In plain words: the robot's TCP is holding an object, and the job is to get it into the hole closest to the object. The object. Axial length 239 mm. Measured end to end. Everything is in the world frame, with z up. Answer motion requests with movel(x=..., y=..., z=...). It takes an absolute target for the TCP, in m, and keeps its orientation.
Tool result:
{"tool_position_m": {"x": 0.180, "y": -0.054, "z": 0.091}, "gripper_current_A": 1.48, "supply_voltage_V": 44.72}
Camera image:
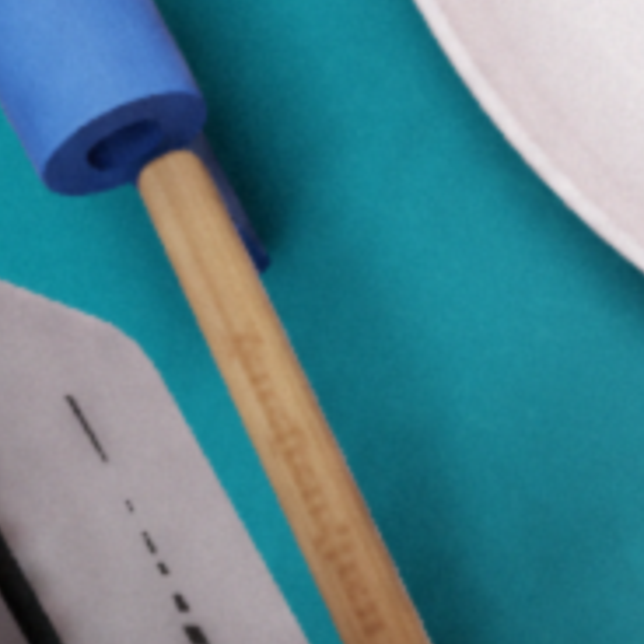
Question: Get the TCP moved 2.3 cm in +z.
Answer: movel(x=0.180, y=-0.054, z=0.114)
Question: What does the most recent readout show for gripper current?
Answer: 1.48 A
